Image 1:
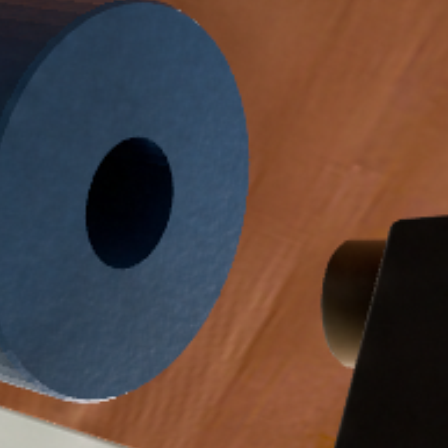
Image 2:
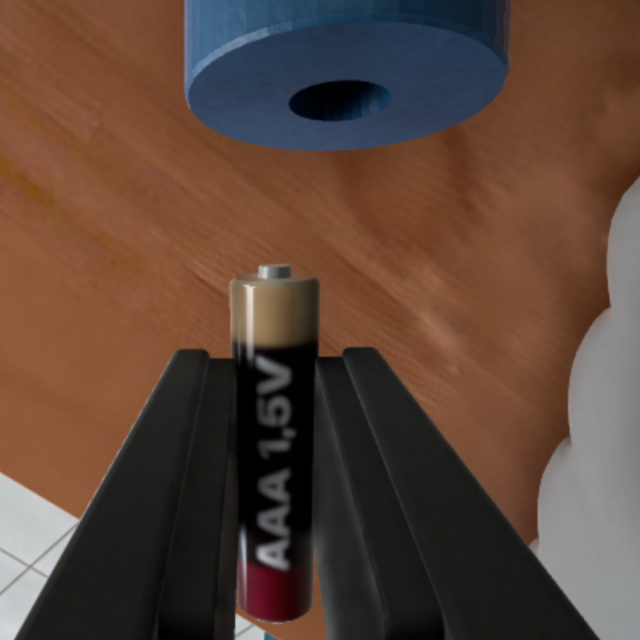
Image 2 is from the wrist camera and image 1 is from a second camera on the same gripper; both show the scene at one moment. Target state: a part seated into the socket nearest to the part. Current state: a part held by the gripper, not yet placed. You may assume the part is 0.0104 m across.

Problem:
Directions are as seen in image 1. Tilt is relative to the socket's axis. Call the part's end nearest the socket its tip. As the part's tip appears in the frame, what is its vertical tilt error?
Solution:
Tip tilted down
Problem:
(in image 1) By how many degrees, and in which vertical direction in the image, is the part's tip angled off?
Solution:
11° down
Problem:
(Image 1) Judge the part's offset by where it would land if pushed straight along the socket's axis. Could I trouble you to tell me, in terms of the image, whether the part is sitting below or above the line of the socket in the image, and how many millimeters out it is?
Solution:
Below, 4 mm
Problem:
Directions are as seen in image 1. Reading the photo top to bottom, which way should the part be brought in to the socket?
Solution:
Toward the top
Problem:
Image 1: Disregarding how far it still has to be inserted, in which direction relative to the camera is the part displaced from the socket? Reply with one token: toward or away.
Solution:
away
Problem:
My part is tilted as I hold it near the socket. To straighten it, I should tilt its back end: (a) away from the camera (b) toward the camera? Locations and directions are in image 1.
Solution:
b
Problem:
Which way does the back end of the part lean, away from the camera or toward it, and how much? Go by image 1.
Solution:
Away from the camera, 7 degrees.
